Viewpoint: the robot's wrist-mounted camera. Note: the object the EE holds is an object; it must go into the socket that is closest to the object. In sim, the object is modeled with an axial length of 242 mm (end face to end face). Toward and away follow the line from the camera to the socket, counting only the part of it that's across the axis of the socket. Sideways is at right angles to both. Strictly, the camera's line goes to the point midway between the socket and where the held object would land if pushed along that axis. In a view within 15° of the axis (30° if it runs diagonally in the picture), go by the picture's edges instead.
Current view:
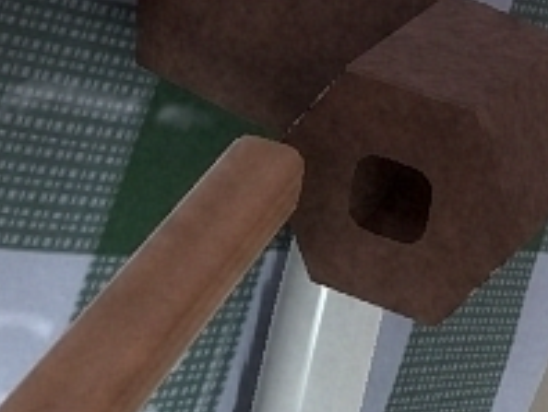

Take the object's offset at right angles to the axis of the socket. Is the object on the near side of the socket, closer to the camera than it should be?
No
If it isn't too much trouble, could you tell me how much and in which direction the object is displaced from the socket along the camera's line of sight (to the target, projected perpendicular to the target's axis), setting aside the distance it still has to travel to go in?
3 mm away from the camera
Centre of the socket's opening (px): (390, 199)
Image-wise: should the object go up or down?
Down
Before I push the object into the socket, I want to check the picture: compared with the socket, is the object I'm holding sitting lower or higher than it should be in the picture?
higher
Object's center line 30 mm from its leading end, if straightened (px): (71, 317)
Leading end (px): (269, 169)
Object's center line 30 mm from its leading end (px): (129, 339)
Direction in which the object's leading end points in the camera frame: [0.39, -0.30, 0.87]
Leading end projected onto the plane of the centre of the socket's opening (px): (299, 146)
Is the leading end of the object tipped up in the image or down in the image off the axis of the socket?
Up
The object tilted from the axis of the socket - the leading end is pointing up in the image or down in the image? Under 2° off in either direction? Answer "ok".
Up
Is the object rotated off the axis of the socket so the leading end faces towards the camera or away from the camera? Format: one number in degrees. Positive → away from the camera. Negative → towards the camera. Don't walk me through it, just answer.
+5
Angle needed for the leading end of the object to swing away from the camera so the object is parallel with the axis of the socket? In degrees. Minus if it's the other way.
-5
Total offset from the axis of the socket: 8 mm
